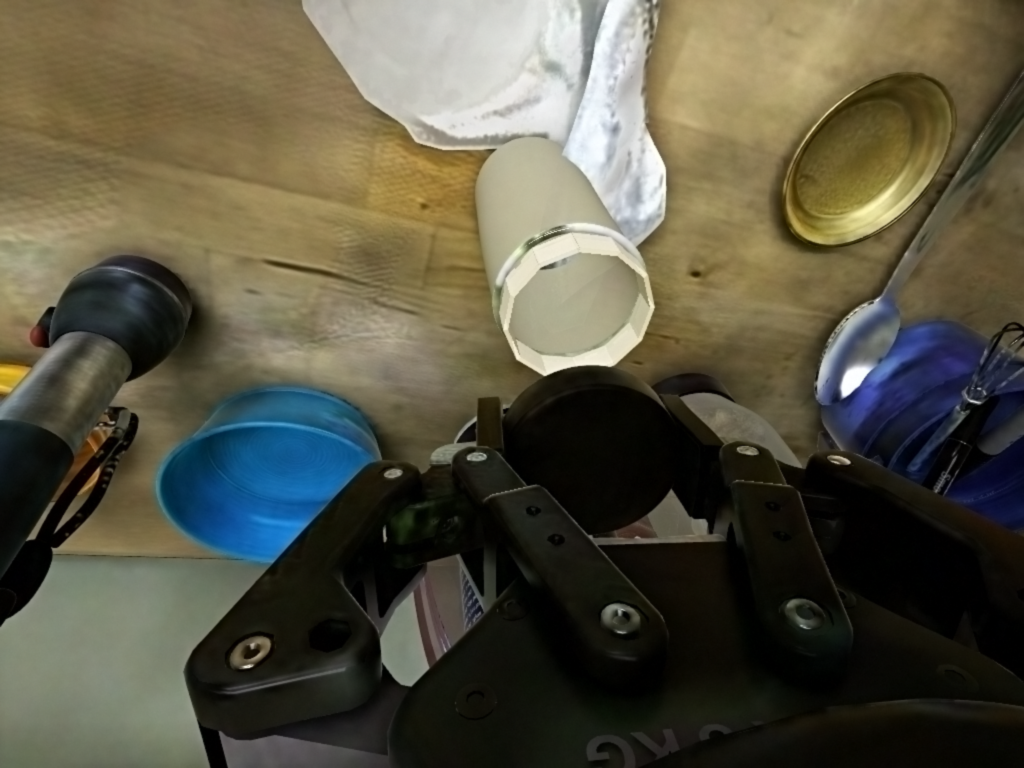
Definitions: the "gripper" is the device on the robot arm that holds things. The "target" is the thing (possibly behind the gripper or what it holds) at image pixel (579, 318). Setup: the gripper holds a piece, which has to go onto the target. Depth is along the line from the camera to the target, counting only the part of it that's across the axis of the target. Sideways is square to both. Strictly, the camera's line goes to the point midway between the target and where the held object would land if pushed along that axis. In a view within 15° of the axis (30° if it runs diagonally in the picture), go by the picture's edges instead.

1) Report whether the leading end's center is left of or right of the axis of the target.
Left
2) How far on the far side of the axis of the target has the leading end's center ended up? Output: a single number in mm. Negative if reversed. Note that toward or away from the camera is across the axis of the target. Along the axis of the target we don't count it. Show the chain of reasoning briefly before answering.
Leading end at (583, 441), target at (579, 318)
Gap along the axis ≈ 20.6 mm
Pushed straight on, it lands at (568, 396)
Its miss has a component of 68.0 px away from the camera
Scale that way ≈ 2.48 px/mm
Offset = 68.0 / 2.48 = 27.4 mm
Answer: 27.4
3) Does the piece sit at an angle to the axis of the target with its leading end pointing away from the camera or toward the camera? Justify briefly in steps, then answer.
If it were straight, the piece would be seen about 48° from end-on
It's seen about 34° from end-on
Its back end leans 48 - 34 = 14° toward the camera, so its leading end points away from the camera
Answer: Away
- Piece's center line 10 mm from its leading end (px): (590, 460)
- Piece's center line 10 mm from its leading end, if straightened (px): (592, 466)
